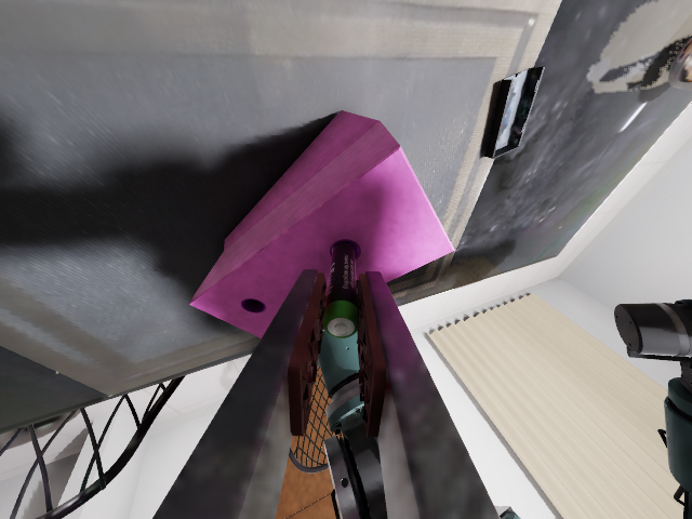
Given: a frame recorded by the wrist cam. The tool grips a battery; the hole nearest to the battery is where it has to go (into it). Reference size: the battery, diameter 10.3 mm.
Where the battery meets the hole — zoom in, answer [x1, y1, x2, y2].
[270, 220, 410, 360]
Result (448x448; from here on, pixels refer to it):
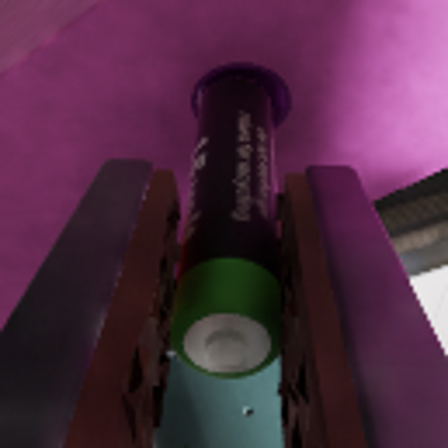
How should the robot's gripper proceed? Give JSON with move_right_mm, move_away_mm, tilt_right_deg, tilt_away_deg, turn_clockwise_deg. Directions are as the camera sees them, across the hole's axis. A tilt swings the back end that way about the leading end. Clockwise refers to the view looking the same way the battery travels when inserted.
{"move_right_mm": 0.9, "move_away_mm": 1.7, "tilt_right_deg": 1, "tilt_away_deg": 11, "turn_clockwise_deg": 0}
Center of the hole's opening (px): (241, 102)
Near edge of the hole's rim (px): (240, 67)
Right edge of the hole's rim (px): (285, 102)
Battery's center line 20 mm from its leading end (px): (232, 189)
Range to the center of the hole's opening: 9.9 cm
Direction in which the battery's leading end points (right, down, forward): [0.01, -0.51, 0.86]
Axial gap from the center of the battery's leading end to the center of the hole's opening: 2.9 mm
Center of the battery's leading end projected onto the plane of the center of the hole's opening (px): (235, 94)
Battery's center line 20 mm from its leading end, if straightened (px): (236, 212)
